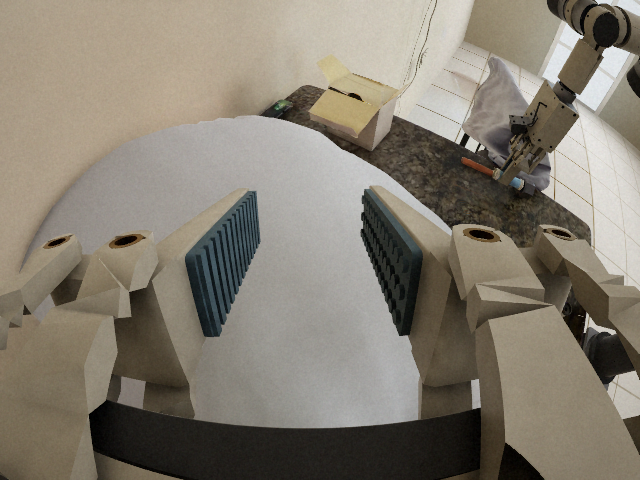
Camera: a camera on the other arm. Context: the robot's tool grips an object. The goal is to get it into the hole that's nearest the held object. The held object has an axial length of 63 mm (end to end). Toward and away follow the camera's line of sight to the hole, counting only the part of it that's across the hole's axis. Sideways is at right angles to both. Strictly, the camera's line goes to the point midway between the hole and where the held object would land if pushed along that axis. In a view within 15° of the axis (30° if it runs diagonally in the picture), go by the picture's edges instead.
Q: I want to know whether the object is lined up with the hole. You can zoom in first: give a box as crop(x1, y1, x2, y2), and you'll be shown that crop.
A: crop(460, 130, 560, 230)
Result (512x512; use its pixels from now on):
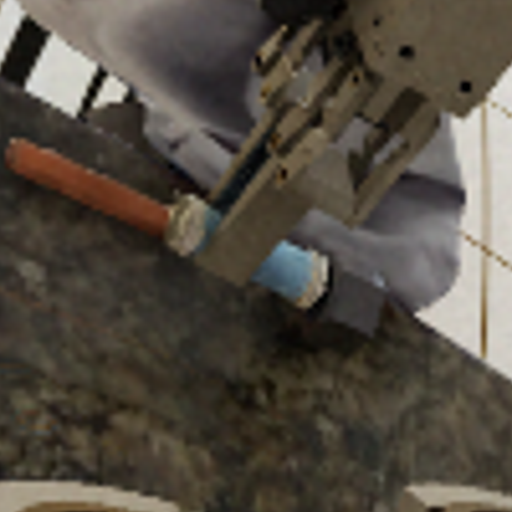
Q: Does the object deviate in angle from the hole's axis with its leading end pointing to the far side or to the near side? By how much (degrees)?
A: far side, 6°
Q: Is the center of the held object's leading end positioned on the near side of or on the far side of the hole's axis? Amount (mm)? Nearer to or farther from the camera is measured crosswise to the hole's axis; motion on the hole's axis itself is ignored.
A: Hard to tell from this view: probably between 5 mm to the near side and 15 mm to the far side. I'd look again from closer, or from another side.
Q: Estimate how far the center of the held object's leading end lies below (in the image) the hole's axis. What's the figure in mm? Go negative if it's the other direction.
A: -3
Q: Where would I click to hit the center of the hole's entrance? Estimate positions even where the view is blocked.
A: [318, 292]
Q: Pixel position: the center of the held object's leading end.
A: [312, 282]
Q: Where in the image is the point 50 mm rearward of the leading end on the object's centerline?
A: [203, 231]
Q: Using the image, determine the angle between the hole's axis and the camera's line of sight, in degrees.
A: 66°
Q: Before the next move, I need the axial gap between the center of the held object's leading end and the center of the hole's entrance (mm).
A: 3 mm
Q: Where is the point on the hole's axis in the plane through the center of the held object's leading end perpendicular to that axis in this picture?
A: [312, 290]
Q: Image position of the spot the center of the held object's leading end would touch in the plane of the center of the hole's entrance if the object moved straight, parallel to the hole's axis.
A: [318, 284]
